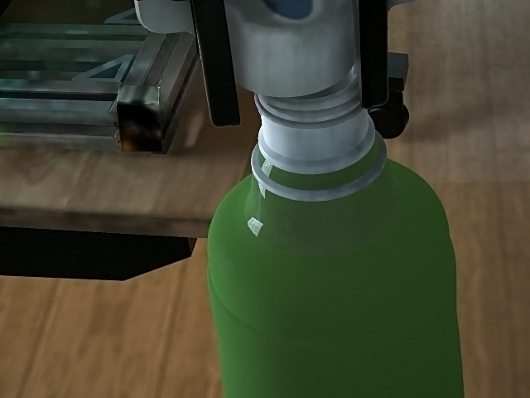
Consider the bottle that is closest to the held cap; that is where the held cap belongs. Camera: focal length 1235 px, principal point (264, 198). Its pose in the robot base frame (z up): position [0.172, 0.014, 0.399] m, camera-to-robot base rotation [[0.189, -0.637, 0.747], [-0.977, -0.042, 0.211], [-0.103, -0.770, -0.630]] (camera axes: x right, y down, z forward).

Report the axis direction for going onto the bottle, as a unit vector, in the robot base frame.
[0.00, 0.00, -1.00]

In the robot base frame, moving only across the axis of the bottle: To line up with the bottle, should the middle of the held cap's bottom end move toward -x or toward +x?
+x

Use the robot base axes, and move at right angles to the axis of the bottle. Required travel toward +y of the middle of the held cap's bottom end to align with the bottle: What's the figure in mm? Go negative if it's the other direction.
-3.3

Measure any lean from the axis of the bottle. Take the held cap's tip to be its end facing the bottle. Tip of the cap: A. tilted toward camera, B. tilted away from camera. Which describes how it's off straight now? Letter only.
B

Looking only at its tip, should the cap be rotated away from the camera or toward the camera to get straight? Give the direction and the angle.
Toward the camera, 2.8°

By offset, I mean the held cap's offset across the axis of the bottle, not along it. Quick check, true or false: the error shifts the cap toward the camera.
True

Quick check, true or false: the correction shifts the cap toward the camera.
False

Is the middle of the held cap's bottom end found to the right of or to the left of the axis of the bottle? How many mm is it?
3.9 mm left

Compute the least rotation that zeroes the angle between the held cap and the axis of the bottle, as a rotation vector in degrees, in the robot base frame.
[-1, 3, 0]

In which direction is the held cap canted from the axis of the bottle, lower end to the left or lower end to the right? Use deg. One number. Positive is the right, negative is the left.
0.0
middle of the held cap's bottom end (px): (291, 58)
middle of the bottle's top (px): (309, 71)
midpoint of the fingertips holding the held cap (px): (295, 92)
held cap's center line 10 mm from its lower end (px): (287, 22)
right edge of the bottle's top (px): (364, 65)
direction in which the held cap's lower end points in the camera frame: [0.10, 0.74, 0.67]
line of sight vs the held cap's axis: 54.5°
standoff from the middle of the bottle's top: 5.7 mm
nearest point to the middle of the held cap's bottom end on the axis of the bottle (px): (307, 51)
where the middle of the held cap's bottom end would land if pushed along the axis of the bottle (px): (293, 78)
